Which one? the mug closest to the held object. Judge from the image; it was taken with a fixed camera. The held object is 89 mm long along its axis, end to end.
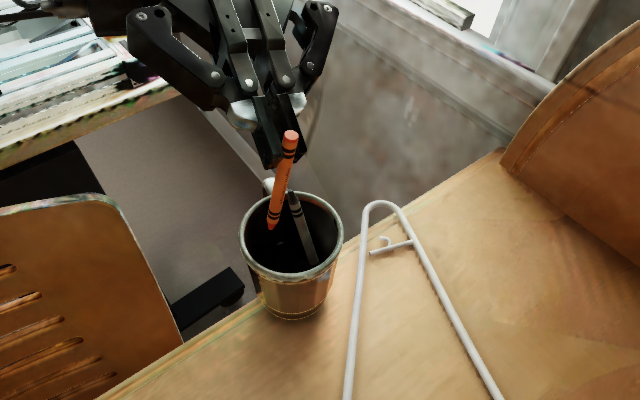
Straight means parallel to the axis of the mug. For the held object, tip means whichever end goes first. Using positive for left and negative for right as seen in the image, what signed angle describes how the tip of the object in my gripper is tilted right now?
10°
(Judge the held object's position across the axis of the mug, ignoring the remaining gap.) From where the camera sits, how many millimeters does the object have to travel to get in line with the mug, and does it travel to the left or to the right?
14.1 mm, to the right
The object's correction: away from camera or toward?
Toward the camera.
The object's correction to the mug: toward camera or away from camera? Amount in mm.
Toward camera, 2.3 mm.
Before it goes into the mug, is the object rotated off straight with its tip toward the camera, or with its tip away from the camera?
It's rotated with its tip away from the camera.
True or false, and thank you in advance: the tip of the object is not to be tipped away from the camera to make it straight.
True
